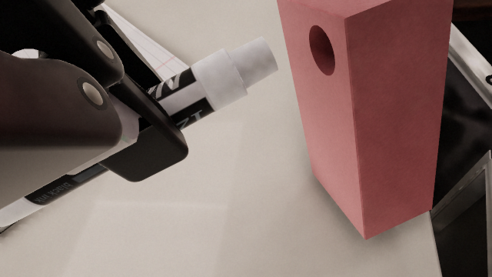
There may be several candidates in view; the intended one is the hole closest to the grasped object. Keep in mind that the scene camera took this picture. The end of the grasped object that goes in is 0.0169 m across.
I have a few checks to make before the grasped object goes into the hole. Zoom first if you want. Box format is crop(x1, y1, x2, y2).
crop(100, 0, 370, 270)
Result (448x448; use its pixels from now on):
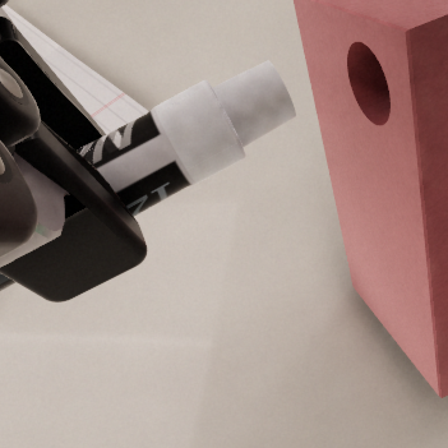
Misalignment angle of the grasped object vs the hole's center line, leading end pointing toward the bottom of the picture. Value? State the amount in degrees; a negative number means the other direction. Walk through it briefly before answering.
Leading end at (281, 89)
30 mm back along its center line: (146, 161)
If it were straight, that would be at (137, 145)
The difference has a component of 18.0 px toward the bottom of the picture
At about 5.28 px/mm, that's 18.0 / 5.28 = 3.4 mm
Its rear end leans asin(3.4 / 30) = 7° that way, so its leading end points toward the top of the picture
So: -7
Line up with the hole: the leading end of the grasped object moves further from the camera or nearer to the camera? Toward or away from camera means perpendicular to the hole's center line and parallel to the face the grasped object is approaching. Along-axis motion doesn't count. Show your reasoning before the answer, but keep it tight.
Leading end at (281, 89), hole at (367, 84)
Gap along the axis ≈ 19.0 mm
Pushed straight in, it lands at (369, 54)
Its miss has a component of 10.6 px nearer to the camera
Scale that way ≈ 2.07 px/mm
Offset = 10.6 / 2.07 = 5.1 mm
So: further
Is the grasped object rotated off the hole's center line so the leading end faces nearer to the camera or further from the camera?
nearer
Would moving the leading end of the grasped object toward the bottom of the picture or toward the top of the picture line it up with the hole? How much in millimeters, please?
5.5 mm down
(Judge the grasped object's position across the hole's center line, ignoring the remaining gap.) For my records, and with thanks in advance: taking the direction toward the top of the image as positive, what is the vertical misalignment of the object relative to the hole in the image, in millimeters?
+5.5 mm
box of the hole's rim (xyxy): [347, 41, 390, 125]
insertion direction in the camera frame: [0.92, -0.38, 0.09]
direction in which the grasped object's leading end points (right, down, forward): [0.88, -0.47, -0.04]
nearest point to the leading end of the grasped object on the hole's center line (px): (285, 117)
